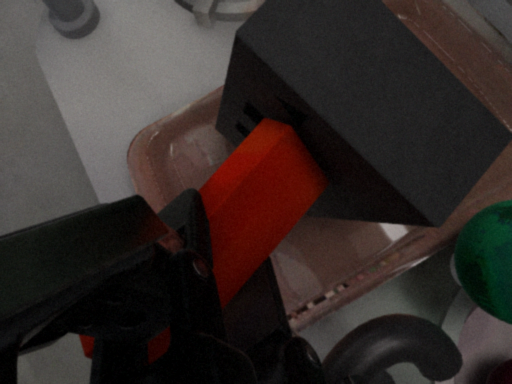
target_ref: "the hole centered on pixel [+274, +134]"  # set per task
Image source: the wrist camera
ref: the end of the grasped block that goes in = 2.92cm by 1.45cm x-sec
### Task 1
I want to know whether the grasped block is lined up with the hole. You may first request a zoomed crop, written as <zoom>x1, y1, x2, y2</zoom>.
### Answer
<zoom>140, 0, 430, 290</zoom>
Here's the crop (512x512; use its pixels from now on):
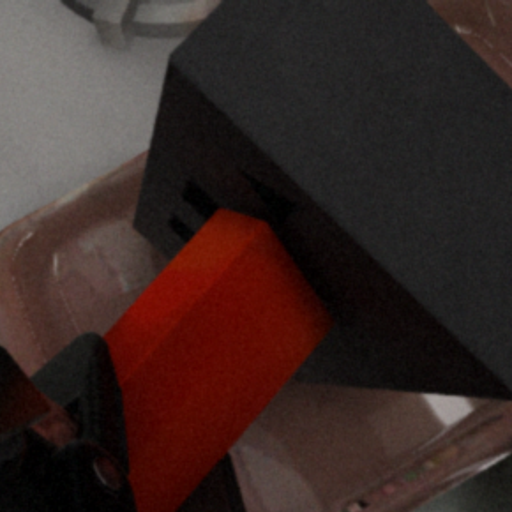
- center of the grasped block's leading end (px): [280, 265]
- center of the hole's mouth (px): [236, 236]
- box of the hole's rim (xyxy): [179, 176, 298, 289]
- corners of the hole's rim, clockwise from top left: [188, 176], [298, 281], [279, 289], [179, 195]
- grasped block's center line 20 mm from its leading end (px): [211, 343]
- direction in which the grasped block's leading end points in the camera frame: [0.65, -0.74, 0.13]
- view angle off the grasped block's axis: 73.8 deg
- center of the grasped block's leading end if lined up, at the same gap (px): [229, 244]
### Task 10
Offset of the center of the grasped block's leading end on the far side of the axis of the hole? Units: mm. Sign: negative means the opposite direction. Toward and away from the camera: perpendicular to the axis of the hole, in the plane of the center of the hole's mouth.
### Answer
-15.1
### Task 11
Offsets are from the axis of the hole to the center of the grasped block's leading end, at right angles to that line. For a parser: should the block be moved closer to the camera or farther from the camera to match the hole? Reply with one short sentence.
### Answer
It should be moved farther from the camera.
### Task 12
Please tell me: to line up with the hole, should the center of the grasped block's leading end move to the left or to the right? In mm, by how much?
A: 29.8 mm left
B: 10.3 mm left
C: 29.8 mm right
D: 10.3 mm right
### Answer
B
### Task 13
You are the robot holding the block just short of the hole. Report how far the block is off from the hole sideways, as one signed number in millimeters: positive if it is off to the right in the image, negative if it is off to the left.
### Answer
+10.3 mm
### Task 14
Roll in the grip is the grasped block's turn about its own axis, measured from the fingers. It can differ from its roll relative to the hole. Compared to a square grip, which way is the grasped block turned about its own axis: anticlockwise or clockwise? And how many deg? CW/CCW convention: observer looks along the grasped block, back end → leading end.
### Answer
11.3 deg clockwise
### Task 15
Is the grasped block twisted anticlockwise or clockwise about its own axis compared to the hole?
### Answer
clockwise
